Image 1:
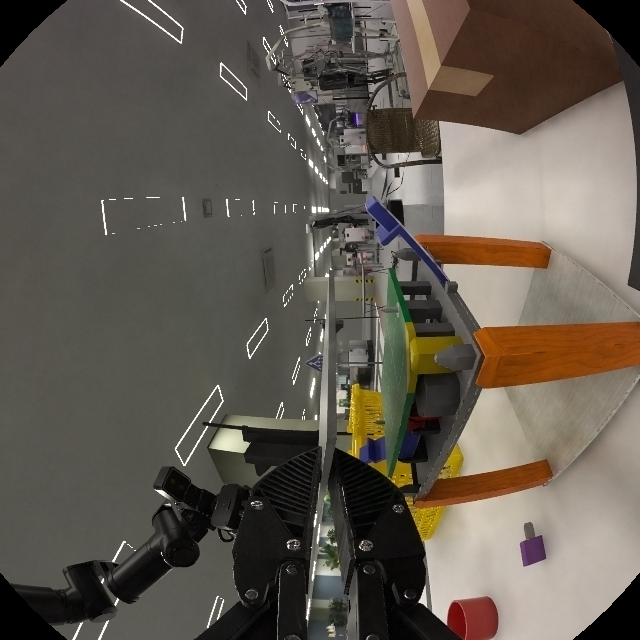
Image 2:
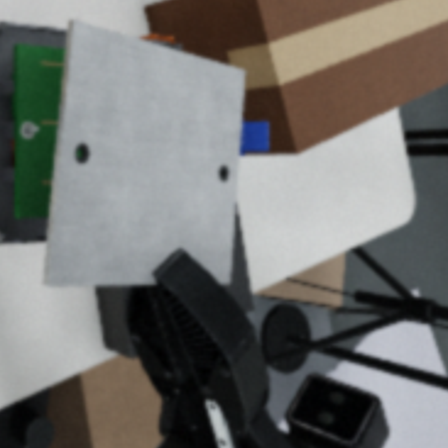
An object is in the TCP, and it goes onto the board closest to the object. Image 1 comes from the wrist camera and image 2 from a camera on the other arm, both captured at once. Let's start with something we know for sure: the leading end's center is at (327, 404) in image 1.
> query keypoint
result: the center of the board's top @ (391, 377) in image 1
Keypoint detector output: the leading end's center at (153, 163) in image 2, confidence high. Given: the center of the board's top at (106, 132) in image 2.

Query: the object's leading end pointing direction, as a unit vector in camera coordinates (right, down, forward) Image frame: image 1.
[1.00, 0.05, 0.00]

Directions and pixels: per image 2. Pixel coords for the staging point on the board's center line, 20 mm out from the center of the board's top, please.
(130, 131)

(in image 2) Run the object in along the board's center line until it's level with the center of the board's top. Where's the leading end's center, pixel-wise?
(97, 163)

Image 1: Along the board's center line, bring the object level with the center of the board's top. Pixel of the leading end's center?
(392, 403)

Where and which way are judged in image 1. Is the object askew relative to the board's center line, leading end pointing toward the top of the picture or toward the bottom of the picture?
down

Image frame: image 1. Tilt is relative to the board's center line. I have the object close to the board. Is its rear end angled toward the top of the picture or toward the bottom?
Top

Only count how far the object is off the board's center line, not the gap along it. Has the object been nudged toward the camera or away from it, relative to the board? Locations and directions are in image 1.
Toward it

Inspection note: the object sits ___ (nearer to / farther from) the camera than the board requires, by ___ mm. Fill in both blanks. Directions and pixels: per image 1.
Nearer to, 7 mm

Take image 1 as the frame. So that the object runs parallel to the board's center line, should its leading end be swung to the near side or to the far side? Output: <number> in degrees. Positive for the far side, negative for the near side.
-7.5

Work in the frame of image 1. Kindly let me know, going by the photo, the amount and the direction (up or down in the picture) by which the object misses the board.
Down, 19 mm

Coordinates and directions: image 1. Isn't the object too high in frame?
No

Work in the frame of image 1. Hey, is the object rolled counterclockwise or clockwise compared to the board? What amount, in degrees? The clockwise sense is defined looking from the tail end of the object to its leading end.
clockwise, 5.4 degrees
